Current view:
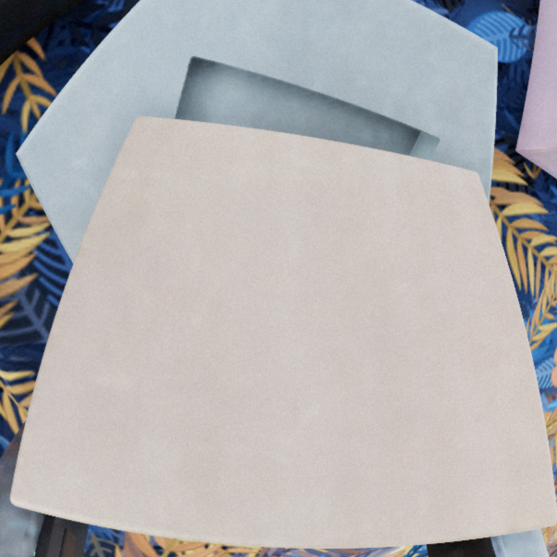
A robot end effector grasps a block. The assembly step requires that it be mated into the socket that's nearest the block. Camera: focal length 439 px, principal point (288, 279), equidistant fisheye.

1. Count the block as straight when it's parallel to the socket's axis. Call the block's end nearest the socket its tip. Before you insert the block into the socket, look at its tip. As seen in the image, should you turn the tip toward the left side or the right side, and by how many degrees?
The left side, 11 degrees

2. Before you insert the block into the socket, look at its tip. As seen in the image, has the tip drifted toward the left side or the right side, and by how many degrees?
The right side, 11 degrees

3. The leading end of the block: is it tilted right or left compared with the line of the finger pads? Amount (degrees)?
0°

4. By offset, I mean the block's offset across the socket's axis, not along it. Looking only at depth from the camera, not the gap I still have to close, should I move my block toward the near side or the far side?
Toward the far side.

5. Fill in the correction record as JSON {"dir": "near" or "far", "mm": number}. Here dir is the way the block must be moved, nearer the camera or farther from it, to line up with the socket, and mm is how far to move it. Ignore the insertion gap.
{"dir": "far", "mm": 1.2}

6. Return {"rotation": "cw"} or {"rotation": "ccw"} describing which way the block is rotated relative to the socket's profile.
{"rotation": "ccw"}

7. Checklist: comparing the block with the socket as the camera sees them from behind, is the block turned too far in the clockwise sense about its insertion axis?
No

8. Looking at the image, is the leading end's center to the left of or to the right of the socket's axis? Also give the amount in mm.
0.6 mm left

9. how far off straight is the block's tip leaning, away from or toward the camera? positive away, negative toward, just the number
-14°

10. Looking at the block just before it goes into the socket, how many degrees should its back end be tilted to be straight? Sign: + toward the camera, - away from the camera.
+14°

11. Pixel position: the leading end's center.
(286, 248)

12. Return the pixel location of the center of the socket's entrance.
(281, 210)

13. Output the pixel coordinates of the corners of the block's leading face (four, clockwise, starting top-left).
(136, 113), (478, 170), (373, 328), (158, 303)

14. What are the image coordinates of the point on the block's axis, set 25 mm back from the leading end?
(281, 357)

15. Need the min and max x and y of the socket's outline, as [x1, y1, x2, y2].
[139, 55, 441, 318]

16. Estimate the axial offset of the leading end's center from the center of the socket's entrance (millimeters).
17.2

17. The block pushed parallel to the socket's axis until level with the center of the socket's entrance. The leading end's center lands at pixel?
(277, 207)

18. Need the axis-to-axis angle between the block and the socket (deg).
18

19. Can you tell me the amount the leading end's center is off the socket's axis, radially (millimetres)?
1.4
